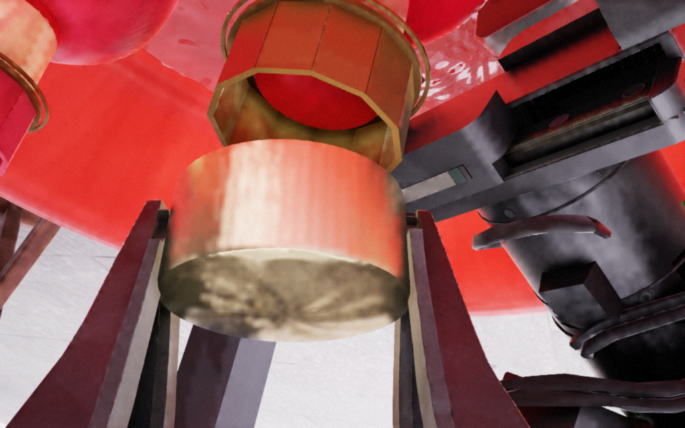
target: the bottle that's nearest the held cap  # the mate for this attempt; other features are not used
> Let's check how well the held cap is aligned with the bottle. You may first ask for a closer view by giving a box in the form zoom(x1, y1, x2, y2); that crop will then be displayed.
zoom(120, 0, 510, 390)
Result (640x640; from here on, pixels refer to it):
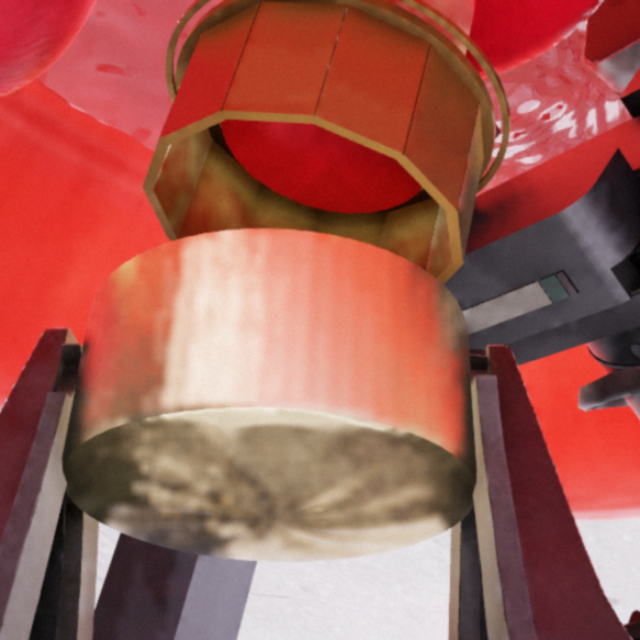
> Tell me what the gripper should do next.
Swing the held cap's tail end 11° left, pivoting on its leading end. Shift the held cap 1.2 mm left and 6.3 mm to the near side. Then guide it straight on.
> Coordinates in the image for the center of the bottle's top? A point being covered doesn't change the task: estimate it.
(302, 227)
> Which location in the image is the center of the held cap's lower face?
(280, 335)
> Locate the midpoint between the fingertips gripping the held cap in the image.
(279, 360)
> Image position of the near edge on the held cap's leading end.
(311, 228)
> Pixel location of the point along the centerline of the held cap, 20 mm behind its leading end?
(273, 482)
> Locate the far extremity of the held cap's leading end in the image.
(258, 414)
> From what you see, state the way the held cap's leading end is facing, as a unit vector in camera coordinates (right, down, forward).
[0.01, -0.87, 0.49]
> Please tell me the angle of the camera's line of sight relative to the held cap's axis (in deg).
60°
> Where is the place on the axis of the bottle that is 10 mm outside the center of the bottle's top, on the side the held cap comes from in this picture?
(283, 291)
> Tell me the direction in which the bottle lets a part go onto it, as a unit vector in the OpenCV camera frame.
[0.20, -0.85, 0.49]
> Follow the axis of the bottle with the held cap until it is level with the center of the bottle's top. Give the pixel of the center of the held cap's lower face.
(303, 255)
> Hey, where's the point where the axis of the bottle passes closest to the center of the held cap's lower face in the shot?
(278, 309)
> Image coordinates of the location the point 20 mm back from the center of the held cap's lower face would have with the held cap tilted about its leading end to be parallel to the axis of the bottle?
(240, 478)
